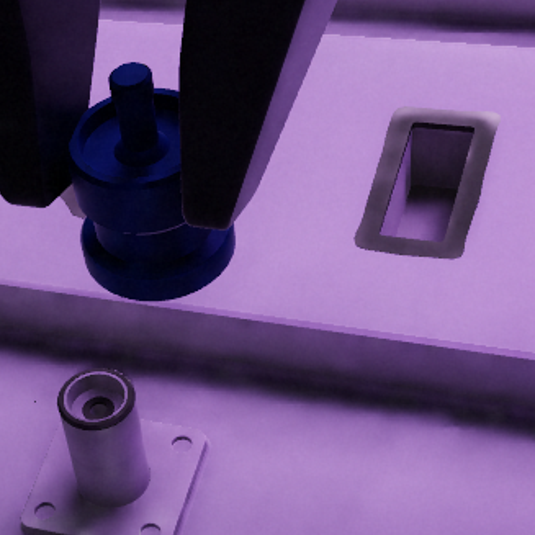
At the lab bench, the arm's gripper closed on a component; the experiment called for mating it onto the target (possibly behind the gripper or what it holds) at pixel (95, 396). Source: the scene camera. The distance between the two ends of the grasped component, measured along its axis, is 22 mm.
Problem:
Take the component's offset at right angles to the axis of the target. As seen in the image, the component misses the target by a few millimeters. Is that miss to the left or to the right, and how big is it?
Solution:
To the right, 9.1 mm

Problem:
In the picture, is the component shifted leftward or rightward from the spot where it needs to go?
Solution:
It's shifted rightward.

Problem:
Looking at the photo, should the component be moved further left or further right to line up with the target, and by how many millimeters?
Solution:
Further left, 9.1 mm

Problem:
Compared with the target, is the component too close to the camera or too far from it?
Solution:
Too far
